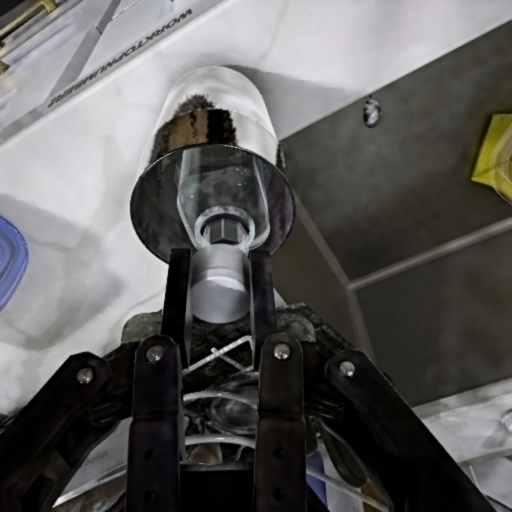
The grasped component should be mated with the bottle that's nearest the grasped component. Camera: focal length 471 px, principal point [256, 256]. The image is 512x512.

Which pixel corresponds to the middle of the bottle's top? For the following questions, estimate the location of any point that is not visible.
[225, 254]
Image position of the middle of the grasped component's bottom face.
[220, 266]
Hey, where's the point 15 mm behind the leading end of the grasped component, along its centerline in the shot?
[219, 294]
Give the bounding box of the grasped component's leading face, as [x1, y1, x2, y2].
[189, 242, 250, 288]
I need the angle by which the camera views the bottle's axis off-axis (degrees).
42 degrees
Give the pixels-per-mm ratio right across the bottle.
2.6
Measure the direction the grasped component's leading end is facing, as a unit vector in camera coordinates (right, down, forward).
[-0.05, -0.65, 0.76]
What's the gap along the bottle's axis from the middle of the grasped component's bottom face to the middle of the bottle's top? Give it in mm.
3 mm
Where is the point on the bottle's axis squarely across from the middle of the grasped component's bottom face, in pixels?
[225, 260]
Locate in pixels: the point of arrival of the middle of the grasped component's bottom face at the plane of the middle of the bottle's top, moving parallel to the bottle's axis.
[220, 260]
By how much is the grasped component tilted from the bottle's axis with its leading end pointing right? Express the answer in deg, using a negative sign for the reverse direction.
1
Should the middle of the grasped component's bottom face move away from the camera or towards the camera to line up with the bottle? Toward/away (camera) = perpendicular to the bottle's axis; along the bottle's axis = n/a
Towards
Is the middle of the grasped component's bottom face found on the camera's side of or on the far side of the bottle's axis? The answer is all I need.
Far side
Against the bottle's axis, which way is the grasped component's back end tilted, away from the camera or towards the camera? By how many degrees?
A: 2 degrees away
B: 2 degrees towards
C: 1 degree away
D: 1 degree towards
B
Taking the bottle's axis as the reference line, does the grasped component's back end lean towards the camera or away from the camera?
Towards
